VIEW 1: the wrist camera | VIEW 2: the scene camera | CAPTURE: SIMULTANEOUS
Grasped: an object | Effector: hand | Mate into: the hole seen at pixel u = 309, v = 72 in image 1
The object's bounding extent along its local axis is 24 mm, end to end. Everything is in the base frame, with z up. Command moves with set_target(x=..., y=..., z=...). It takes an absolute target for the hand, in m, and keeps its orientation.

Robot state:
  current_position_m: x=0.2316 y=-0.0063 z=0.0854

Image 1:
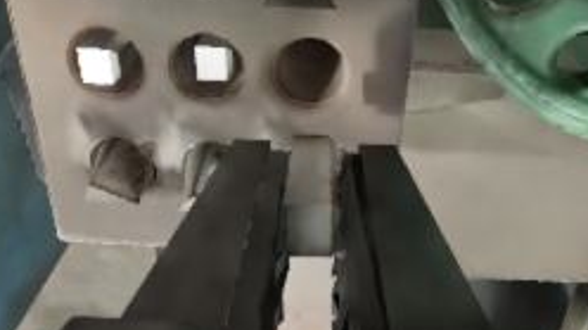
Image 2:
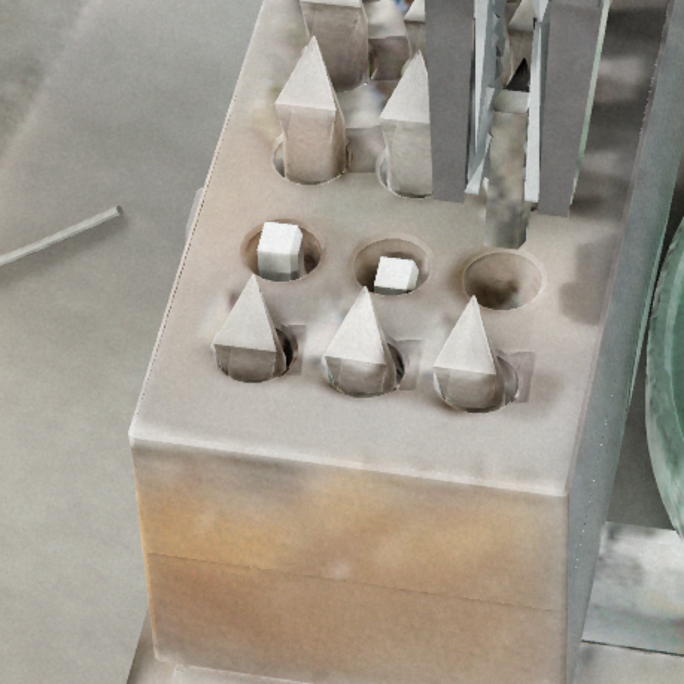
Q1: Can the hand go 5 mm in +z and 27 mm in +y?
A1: set_target(x=0.2316, y=0.0207, z=0.0904)
